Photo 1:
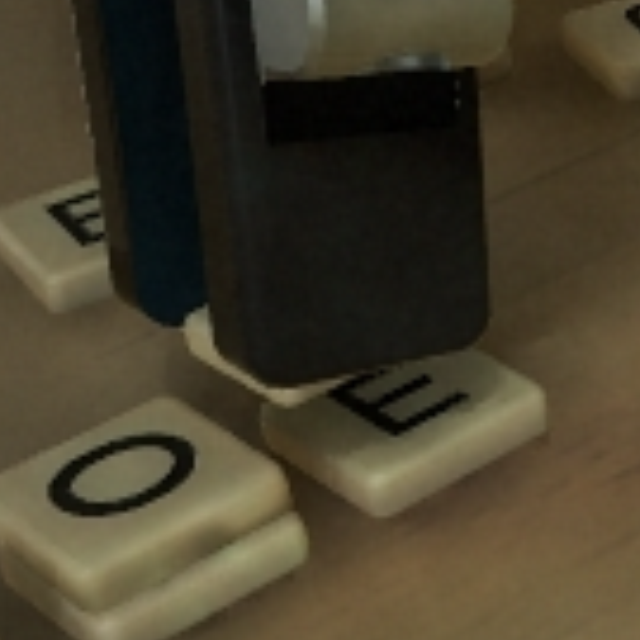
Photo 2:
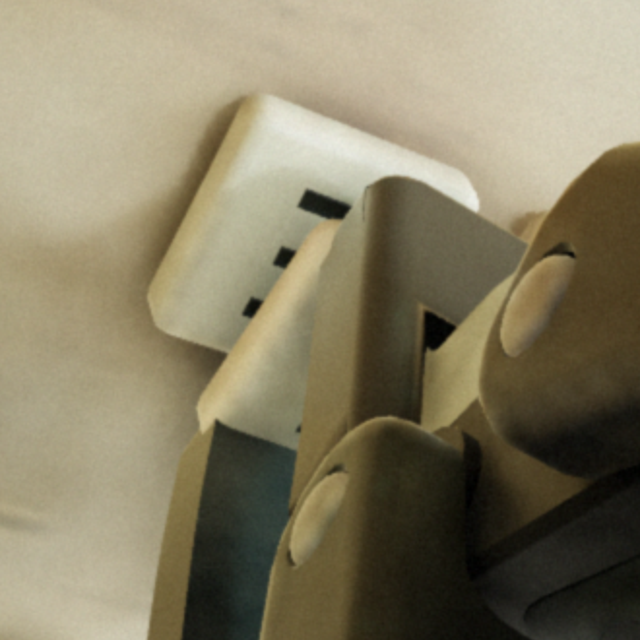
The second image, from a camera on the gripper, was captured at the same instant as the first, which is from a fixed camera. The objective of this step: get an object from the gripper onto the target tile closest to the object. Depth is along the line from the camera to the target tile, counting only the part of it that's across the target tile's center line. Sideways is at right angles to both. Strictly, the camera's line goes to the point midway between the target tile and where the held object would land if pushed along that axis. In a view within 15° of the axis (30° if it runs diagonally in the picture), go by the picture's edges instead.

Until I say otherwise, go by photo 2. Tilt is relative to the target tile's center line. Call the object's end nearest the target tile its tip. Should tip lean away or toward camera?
away

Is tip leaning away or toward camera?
toward

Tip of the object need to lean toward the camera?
No

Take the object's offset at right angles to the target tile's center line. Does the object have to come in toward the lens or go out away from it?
in

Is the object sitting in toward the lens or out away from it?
out

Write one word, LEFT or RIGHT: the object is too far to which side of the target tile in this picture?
RIGHT

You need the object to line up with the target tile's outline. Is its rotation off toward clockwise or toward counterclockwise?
It's off toward clockwise.

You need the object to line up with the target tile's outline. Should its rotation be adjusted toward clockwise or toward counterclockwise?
It should be adjusted toward counterclockwise.

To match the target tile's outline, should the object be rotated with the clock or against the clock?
against

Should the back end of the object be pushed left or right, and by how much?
Right, 4°
